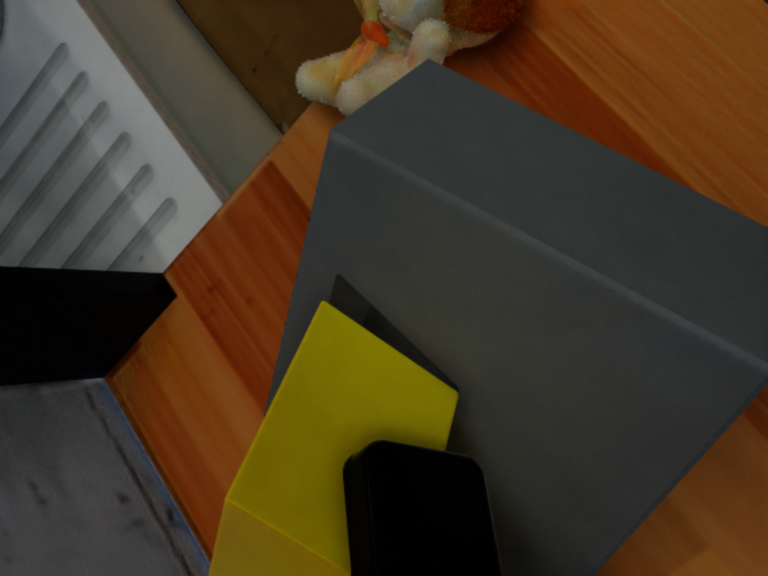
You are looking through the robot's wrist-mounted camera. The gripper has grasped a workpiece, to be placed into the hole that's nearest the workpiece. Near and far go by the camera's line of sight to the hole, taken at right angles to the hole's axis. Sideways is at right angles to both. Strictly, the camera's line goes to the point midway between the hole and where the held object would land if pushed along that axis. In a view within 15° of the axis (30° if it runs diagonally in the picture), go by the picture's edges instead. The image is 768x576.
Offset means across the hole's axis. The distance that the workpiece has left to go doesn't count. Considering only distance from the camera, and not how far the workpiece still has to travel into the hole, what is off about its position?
It is too close to the camera
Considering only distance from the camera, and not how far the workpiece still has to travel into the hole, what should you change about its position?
Move it farther from the camera
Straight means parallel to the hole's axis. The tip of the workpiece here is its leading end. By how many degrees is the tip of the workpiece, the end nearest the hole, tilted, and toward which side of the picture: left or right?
14° to the left
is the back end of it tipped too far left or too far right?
right
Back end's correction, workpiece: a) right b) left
b
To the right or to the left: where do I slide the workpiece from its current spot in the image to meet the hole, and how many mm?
To the left, 0.8 mm
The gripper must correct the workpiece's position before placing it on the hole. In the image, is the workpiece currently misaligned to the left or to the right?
To the right
